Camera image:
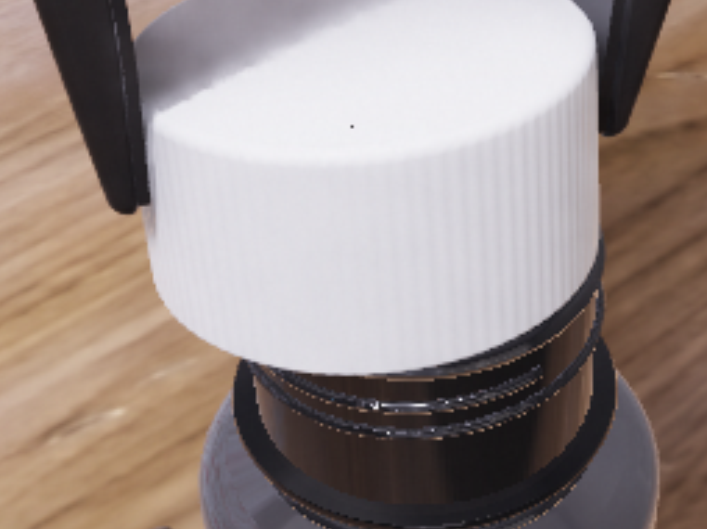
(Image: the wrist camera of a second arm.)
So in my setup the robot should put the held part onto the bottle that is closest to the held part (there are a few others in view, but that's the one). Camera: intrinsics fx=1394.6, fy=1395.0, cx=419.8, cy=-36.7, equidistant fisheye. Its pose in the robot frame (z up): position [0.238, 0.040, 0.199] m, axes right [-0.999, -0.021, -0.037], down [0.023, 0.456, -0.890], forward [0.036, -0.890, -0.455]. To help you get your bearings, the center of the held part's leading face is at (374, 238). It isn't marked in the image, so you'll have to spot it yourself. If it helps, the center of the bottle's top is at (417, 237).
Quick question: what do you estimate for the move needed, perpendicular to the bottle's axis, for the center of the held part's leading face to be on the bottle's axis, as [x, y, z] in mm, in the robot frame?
[-3.3, -5.2, 0.0]
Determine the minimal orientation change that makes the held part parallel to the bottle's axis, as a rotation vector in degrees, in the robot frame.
[-6, -2, 0]
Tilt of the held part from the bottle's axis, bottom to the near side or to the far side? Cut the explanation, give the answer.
Near side
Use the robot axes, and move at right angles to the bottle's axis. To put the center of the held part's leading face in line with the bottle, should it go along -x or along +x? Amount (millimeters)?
-x, 3.3 mm
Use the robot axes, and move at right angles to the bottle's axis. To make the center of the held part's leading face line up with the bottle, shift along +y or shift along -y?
-y
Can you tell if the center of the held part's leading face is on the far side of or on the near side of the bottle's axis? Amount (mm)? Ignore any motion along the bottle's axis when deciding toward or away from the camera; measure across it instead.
Near side, 4.9 mm
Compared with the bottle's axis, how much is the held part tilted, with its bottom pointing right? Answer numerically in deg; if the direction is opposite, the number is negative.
1.3
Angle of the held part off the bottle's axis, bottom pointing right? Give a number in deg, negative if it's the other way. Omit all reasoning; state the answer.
1.3
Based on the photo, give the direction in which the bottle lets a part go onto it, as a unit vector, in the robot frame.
[0.00, 0.00, -1.00]
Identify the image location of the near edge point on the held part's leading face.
(378, 376)
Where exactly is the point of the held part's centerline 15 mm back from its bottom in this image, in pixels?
(359, 77)
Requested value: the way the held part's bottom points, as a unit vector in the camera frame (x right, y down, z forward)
[0.06, 0.93, 0.36]
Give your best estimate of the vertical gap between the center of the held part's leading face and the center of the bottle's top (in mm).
4.0 mm
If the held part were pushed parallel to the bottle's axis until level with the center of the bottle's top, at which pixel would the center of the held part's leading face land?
(377, 275)
